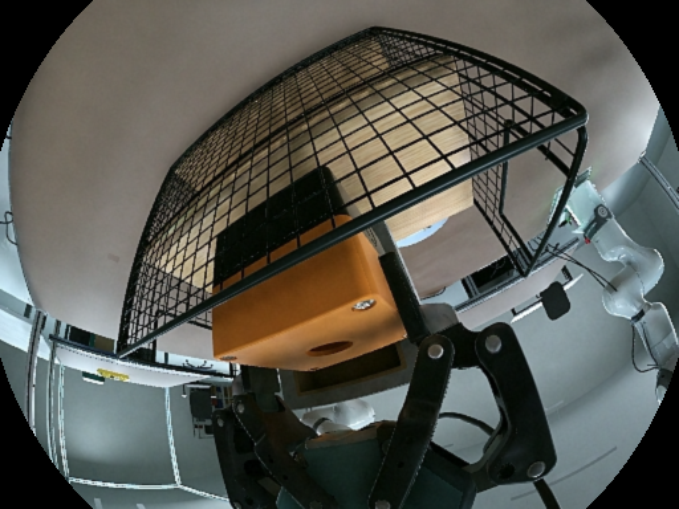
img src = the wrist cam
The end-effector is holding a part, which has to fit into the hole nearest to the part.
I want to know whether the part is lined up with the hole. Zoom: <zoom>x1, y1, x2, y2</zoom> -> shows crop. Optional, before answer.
<zoom>180, 160, 470, 450</zoom>
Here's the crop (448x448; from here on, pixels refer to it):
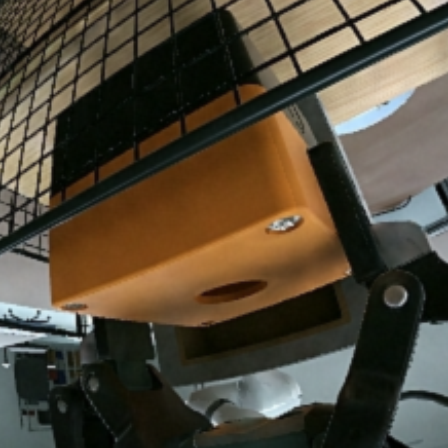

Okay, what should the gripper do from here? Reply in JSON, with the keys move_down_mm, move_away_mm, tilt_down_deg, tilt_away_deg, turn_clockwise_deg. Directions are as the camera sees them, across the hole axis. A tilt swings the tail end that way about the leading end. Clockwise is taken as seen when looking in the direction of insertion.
{"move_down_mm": 20.1, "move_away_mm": 9.4, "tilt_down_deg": 0, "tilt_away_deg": 0, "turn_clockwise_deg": 2}

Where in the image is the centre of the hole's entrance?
[240, 270]

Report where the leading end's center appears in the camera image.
[258, 227]

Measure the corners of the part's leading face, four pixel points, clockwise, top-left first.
[178, 193], [309, 127], [367, 267], [205, 327]

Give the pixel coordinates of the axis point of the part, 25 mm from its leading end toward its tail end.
[229, 209]

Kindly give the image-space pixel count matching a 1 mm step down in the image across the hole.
2.2

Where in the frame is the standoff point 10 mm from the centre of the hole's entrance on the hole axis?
[230, 266]

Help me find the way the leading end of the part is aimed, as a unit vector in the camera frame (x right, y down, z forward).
[0.45, 0.42, 0.79]

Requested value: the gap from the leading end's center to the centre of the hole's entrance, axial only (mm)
17.7

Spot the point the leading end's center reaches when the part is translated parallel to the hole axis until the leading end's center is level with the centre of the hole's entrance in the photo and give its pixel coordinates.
[275, 236]

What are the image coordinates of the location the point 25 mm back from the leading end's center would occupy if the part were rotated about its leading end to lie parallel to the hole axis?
[229, 209]

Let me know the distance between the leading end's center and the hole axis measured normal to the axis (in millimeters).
22.2
